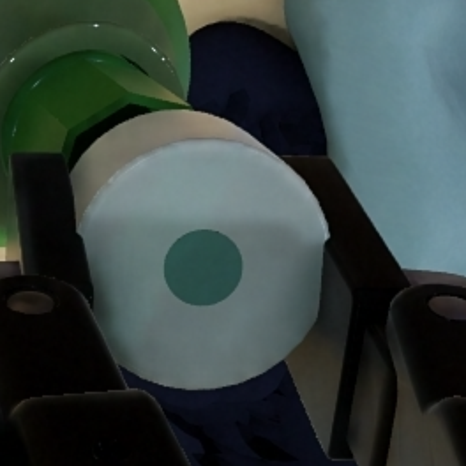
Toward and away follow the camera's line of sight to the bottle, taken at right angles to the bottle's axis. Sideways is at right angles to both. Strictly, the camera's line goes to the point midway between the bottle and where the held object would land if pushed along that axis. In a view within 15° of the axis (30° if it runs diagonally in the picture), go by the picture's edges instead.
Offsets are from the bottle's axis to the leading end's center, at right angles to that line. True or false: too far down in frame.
True

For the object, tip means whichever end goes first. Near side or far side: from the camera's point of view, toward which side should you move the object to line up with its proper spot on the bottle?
Near side

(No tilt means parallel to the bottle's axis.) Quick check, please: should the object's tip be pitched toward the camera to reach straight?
Yes
